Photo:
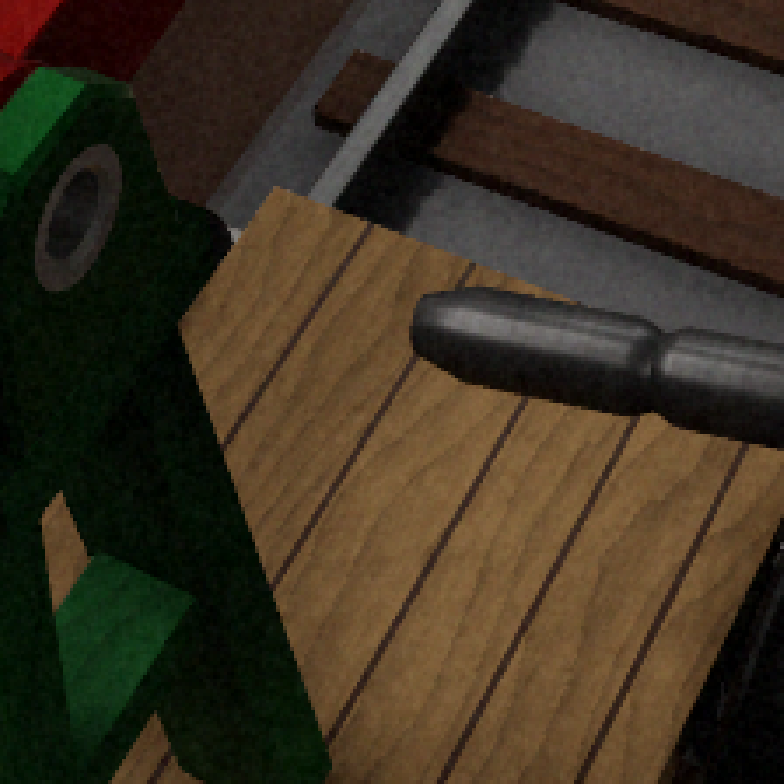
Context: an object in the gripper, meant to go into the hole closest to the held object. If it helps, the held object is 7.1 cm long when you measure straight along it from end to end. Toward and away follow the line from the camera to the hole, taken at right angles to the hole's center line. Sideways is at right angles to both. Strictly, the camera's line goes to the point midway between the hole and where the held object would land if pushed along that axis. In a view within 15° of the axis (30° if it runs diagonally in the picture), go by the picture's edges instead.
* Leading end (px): [422, 323]
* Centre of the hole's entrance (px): [77, 217]
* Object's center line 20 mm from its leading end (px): [688, 377]
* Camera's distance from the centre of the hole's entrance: 20.6 cm
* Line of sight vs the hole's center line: 63.5°
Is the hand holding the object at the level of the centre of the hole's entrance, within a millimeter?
No
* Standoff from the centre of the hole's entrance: 29.3 mm
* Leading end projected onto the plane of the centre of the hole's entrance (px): [89, 189]
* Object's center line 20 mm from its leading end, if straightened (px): [678, 426]
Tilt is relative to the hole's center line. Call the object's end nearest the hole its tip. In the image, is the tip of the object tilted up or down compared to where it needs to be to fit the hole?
down
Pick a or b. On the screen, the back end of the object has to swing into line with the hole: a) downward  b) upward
a
